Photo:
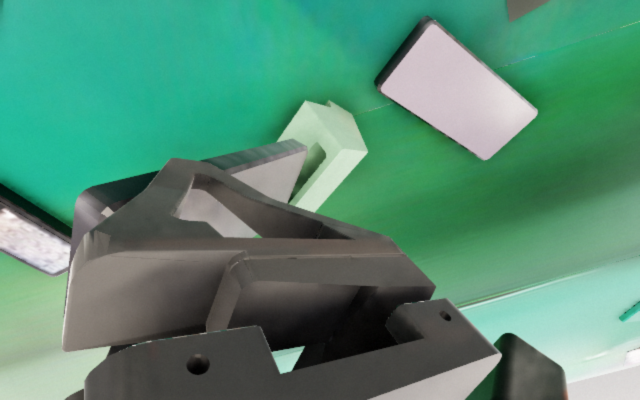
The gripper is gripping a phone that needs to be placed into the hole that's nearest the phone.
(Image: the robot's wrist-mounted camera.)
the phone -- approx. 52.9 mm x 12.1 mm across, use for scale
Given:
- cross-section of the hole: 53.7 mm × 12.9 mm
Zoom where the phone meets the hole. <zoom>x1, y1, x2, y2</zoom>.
<zoom>150, 40, 400, 290</zoom>
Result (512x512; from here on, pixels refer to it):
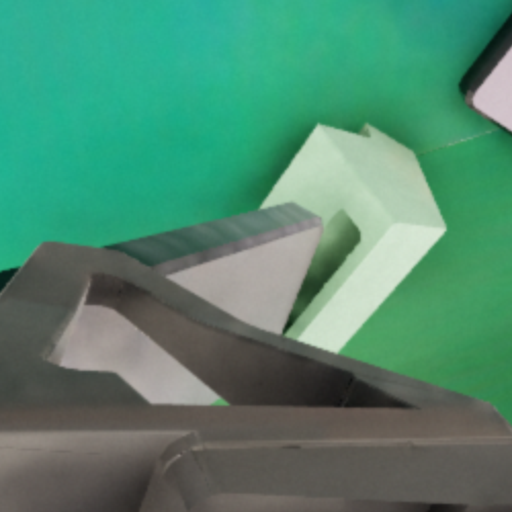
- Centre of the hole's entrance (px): (302, 284)
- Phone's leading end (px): (281, 288)
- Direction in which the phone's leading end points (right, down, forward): [0.40, -0.26, 0.88]
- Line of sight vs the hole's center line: 42°
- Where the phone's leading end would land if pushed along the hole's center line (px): (310, 288)
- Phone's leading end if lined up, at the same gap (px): (273, 283)
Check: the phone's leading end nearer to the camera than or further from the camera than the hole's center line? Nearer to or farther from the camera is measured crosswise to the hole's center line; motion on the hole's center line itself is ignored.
Nearer
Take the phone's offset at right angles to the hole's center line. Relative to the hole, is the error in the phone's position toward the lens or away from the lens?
Toward the lens
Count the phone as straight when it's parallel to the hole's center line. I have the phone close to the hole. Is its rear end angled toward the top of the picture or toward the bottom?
Bottom
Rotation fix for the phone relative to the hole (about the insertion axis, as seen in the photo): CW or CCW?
CW
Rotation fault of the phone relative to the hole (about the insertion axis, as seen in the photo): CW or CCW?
CCW
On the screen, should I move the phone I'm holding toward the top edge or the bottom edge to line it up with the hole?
top
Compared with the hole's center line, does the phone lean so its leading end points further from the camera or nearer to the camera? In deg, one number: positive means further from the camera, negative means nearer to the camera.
+14
